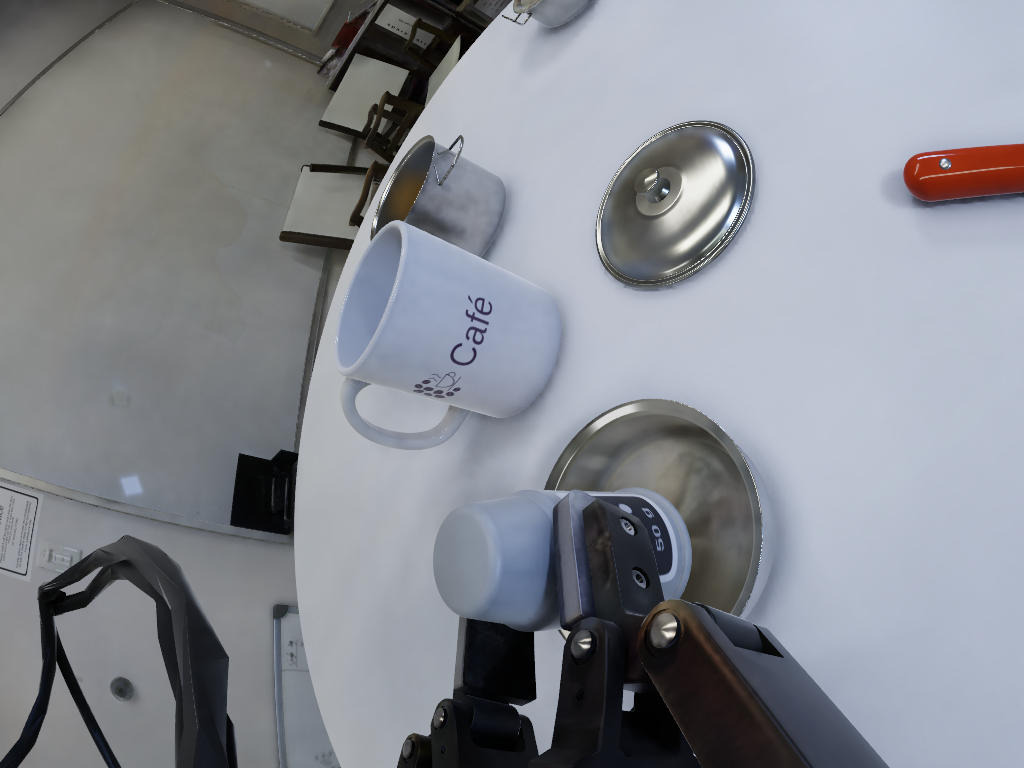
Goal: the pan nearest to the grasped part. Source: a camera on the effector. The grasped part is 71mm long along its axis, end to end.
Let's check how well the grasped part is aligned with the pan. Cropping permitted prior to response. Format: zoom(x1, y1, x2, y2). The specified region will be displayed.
zoom(390, 250, 900, 760)
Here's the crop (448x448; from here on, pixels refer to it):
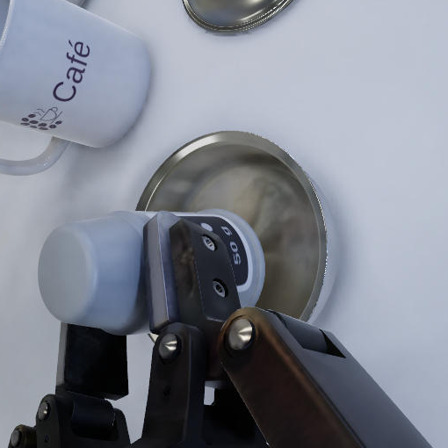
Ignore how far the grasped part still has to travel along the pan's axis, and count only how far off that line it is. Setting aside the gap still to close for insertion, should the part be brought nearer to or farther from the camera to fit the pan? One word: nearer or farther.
farther
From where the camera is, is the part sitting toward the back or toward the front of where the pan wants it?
front
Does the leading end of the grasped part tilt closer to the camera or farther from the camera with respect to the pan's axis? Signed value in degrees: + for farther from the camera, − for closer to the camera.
0
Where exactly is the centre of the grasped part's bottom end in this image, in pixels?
(215, 269)
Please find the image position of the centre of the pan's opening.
(210, 252)
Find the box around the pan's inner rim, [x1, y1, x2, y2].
[129, 134, 323, 370]
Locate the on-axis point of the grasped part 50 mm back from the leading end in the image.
(115, 273)
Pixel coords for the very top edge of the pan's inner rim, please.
(213, 135)
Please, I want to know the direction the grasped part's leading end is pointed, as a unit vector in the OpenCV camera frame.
[0.77, 0.22, 0.60]
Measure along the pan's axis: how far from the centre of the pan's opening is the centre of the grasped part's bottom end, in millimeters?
2.8 mm
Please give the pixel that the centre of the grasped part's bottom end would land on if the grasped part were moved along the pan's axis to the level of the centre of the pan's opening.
(219, 269)
